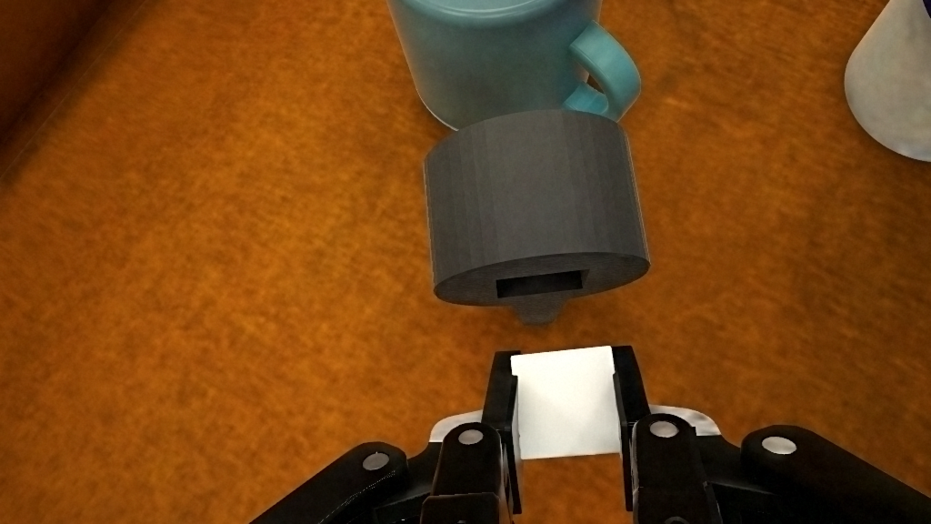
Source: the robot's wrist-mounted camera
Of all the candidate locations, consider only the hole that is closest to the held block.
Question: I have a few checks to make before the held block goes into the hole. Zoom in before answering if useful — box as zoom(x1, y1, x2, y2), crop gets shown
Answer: zoom(430, 244, 710, 524)
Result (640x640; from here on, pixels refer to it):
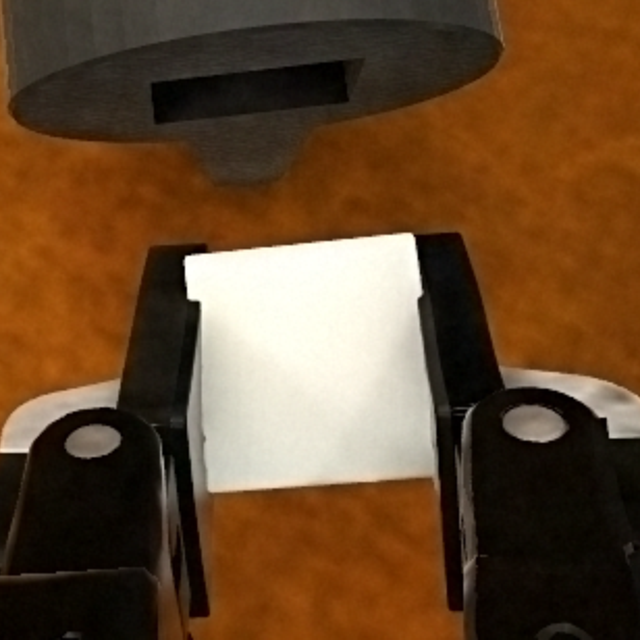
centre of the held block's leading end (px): (302, 254)
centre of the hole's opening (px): (252, 93)
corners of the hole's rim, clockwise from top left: (141, 83), (366, 57), (348, 102), (155, 124)
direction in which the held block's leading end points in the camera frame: [-0.08, -0.96, 0.26]
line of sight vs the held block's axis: 84°
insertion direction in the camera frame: [-0.09, -0.96, 0.25]
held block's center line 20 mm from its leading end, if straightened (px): (327, 436)
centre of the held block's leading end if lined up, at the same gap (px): (273, 259)
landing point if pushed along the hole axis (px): (279, 85)
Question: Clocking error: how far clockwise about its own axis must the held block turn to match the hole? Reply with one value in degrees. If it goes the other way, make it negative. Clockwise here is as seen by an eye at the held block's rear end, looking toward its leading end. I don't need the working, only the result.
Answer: 5
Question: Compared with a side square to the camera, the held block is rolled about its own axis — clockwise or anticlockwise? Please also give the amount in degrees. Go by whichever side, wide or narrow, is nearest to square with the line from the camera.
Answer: anticlockwise, 2°
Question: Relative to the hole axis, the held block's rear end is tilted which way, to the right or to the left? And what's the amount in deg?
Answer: left, 1°
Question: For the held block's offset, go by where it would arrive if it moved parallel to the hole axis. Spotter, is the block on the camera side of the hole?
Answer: Yes
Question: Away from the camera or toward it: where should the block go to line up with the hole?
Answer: Away from it
